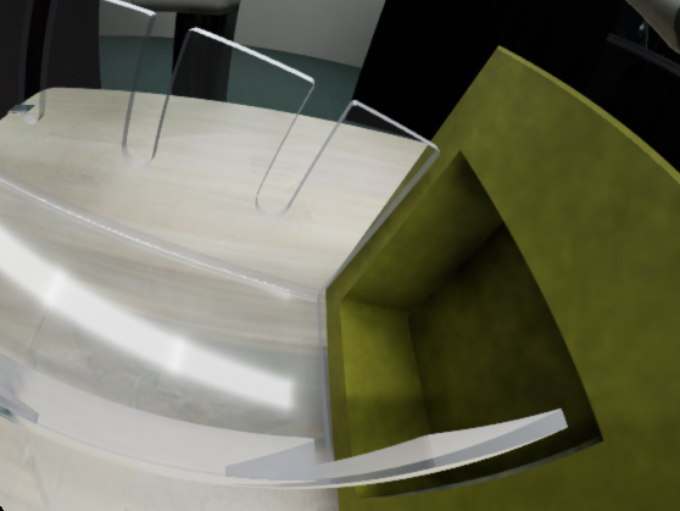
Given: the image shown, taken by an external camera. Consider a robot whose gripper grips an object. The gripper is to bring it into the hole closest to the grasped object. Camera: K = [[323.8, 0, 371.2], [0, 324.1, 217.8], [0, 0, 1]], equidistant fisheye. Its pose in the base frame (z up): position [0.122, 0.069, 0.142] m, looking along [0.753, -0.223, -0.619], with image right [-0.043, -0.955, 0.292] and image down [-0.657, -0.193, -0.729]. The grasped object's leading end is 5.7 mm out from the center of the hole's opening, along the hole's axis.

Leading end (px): (384, 334)
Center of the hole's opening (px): (410, 345)
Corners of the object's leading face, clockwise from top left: (438, 146), (570, 425), (330, 487), (316, 293)
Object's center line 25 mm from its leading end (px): (283, 313)
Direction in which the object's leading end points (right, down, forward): [0.83, 0.33, 0.45]
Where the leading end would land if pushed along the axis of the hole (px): (404, 337)
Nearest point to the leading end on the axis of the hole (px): (389, 342)
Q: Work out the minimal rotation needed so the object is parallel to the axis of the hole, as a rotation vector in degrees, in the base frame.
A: [-4, 0, -1]
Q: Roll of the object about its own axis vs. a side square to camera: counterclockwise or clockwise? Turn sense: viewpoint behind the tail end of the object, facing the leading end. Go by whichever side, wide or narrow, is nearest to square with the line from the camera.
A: Counterclockwise
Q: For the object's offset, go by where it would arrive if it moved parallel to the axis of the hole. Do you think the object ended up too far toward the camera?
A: No
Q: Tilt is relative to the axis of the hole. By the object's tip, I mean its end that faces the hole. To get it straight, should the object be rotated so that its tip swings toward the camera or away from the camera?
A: Toward the camera
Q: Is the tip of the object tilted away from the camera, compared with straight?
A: Yes
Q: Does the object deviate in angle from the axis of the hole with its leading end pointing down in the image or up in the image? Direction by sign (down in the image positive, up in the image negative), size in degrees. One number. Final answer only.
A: 1
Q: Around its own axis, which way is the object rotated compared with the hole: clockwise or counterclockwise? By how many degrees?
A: 0°
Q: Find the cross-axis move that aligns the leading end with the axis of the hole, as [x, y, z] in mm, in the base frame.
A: [-3.1, -0.6, 1.7]
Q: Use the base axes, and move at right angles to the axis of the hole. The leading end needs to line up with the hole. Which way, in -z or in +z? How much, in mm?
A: 1.7 mm +z
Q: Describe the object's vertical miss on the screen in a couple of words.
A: Too far up
